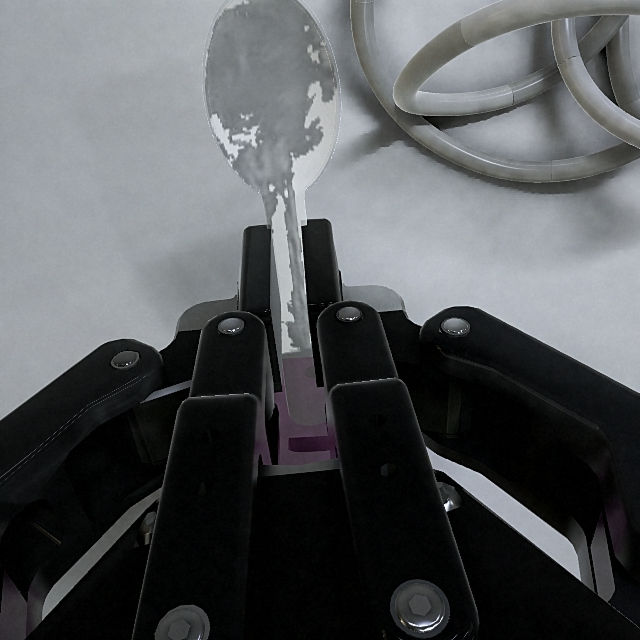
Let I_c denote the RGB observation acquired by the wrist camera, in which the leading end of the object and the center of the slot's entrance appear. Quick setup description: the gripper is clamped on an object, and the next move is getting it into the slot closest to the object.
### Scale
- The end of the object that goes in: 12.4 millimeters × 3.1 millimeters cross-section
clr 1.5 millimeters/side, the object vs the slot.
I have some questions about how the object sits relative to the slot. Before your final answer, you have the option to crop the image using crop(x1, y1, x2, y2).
crop(230, 280, 410, 460)
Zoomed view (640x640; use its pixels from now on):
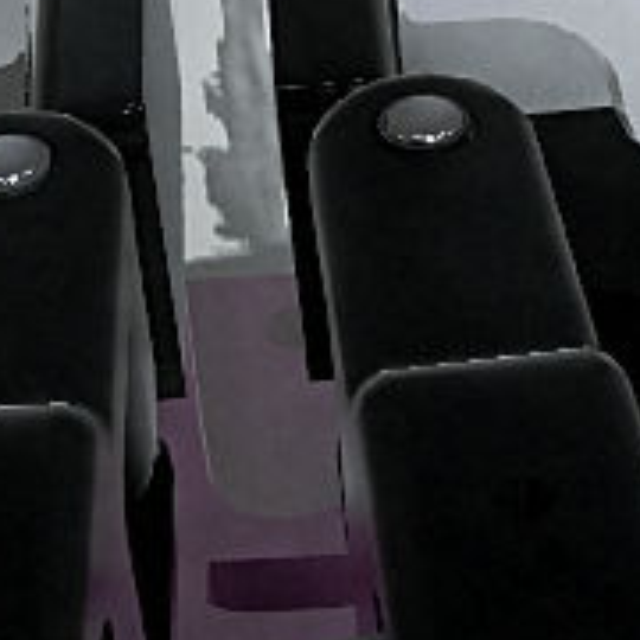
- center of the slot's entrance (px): (296, 583)
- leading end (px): (287, 509)
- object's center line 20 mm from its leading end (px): (267, 338)
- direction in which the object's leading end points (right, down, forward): [0.07, 0.78, 0.62]
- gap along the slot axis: 6.8 mm
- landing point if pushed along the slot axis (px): (293, 564)
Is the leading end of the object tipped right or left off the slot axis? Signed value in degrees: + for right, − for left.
0
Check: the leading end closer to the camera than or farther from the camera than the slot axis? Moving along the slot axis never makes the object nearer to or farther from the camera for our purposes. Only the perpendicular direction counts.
farther
